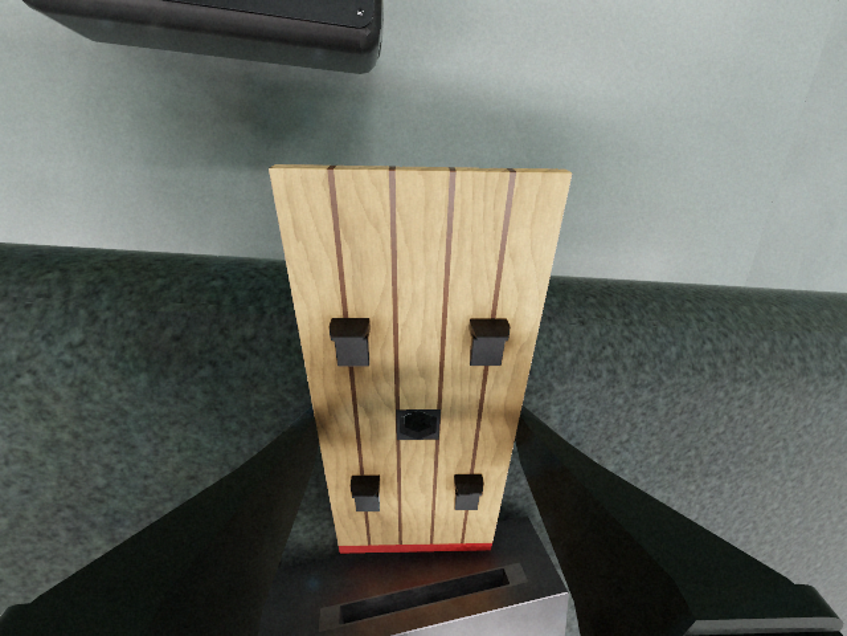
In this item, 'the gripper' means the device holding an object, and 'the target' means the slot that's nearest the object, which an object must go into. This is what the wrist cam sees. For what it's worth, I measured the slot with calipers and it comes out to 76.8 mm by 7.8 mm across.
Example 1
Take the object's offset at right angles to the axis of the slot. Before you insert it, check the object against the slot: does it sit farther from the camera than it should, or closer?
Farther

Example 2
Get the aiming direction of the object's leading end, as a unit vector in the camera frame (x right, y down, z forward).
[-0.02, 0.85, 0.52]

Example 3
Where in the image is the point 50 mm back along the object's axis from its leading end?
x=416, y=483

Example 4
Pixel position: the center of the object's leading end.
x=415, y=546

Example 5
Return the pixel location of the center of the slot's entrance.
x=425, y=594

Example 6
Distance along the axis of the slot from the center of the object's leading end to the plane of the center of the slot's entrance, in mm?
5.7 mm

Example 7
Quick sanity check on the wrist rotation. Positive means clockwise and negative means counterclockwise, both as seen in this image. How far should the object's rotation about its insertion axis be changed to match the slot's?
-9°

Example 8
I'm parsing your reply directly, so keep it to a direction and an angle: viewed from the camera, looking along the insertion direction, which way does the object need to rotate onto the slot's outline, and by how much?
counterclockwise 9°

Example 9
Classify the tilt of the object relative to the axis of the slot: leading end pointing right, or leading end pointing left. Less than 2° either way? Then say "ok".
left

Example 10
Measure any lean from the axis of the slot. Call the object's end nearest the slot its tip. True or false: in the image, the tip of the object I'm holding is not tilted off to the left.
False

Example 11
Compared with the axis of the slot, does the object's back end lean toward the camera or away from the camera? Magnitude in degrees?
toward, 12°

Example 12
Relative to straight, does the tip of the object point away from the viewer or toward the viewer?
away

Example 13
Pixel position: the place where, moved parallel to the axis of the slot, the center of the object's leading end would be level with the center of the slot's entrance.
x=416, y=555

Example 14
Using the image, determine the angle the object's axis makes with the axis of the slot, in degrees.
13°
